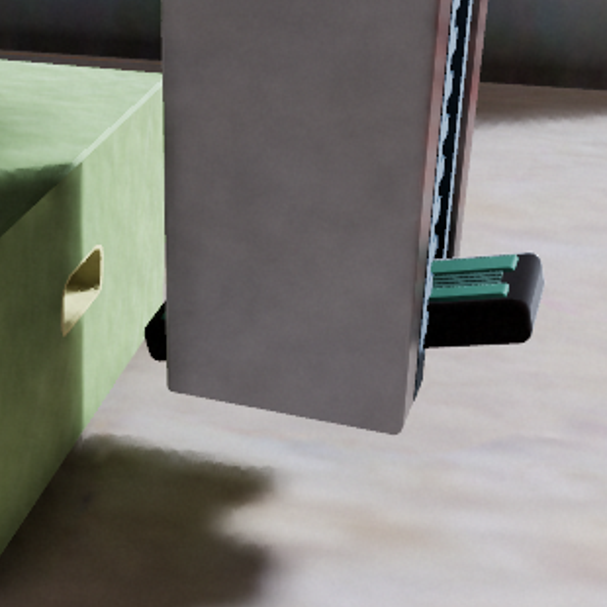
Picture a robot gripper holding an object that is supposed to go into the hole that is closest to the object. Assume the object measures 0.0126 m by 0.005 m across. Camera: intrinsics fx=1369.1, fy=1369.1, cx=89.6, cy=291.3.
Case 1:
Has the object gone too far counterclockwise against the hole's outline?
Yes

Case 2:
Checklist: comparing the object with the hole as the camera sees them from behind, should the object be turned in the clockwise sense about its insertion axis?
Yes

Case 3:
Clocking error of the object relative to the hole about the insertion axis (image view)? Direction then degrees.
CCW 5 deg

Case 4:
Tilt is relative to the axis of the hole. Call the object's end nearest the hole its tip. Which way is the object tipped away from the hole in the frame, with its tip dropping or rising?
dropping

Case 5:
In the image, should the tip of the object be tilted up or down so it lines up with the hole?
up

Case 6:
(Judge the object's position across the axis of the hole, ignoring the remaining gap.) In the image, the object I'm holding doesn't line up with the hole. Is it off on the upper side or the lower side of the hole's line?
lower

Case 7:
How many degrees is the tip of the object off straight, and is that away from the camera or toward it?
12°, away from the camera
